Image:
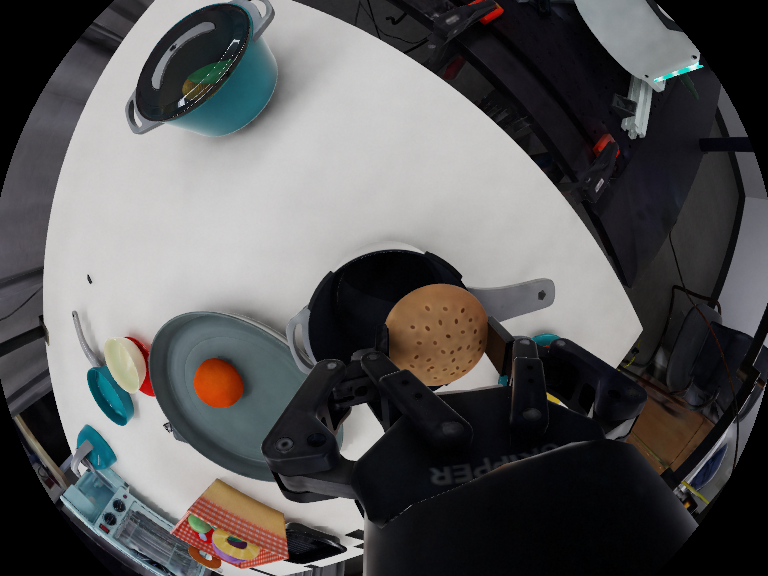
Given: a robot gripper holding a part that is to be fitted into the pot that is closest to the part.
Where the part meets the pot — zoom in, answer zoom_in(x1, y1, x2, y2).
zoom_in(150, 150, 560, 560)
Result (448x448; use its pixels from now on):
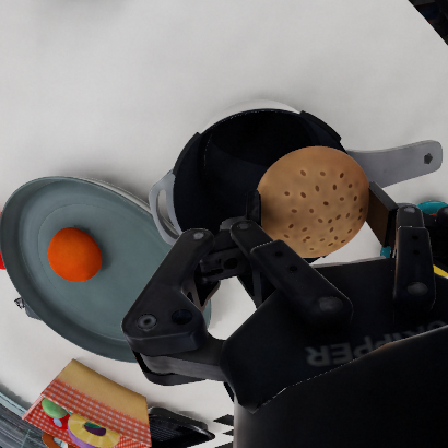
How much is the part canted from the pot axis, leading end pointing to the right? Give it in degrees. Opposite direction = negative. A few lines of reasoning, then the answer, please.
Leading end at [312, 202]
20 mm back along its center line: [318, 219]
If it were straight, that would be at [320, 218]
The difference has a component of 2.7 px to the left
At about 1.93 px/mm, that's 2.7 / 1.93 = 1.4 mm
Its rear end leans asin(1.4 / 20) = 4° that way, so its leading end points to the right
Answer: 4
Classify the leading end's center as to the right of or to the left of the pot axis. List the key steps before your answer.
Leading end at [312, 202], pot at [266, 203]
Gap along the axis ≈ 9.6 mm
Pushed straight in, it lands at [308, 195]
Its miss has a component of 43.0 px to the right
Scale that way ≈ 1.66 px/mm
Offset = 43.0 / 1.66 = 25.9 mm
Answer: Right
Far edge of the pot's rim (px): [290, 270]
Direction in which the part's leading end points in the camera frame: [0.02, -0.30, 0.95]
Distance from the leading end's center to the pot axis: 26.2 mm
